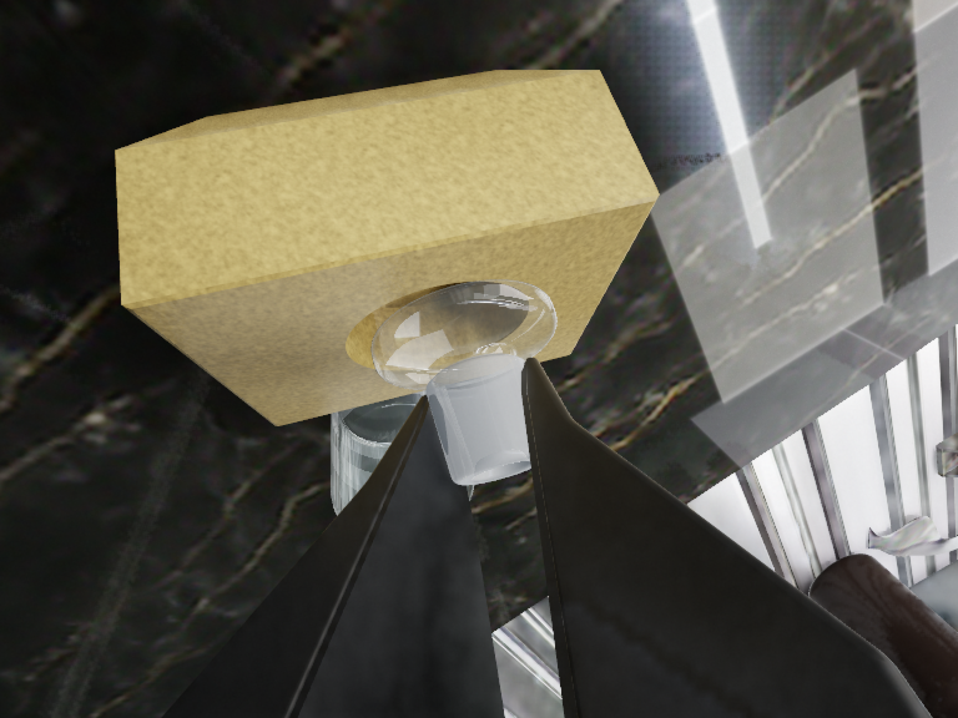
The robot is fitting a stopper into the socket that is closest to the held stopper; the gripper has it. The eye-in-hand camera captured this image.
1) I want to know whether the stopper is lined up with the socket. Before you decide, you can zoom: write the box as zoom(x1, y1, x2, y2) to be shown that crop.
zoom(260, 150, 620, 510)
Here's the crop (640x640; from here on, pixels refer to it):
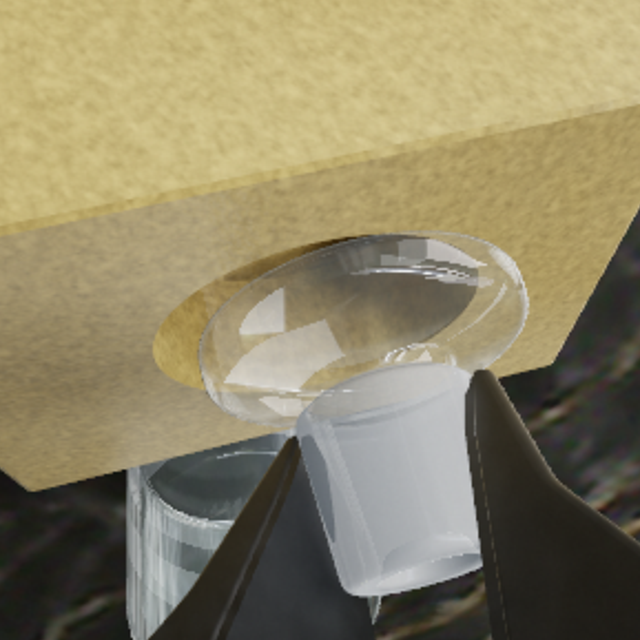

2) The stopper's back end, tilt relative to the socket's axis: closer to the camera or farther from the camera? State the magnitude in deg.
closer, 1°

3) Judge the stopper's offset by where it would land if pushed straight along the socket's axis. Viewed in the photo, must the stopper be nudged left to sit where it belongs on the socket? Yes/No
Yes

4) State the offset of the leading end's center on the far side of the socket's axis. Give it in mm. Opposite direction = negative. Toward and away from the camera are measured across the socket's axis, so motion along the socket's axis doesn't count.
-4.0

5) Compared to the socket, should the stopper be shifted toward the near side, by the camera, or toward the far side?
Toward the far side, 4.0 mm.

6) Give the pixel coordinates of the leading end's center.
(359, 316)

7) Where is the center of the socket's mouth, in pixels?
(320, 324)

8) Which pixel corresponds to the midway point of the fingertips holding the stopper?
(415, 445)

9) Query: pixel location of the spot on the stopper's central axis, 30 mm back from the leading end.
(430, 566)

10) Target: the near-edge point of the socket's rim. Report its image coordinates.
(295, 247)

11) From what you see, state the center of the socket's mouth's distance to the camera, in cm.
11.3 cm

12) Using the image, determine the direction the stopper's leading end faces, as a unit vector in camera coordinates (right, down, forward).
[-0.26, -0.89, 0.36]

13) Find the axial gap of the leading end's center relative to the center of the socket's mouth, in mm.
2.1 mm

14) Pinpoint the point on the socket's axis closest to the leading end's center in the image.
(324, 339)

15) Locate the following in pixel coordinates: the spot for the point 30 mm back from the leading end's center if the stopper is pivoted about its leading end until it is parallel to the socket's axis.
(431, 567)

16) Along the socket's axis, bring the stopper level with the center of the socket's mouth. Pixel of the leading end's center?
(354, 300)

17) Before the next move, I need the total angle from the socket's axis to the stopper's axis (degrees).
1°
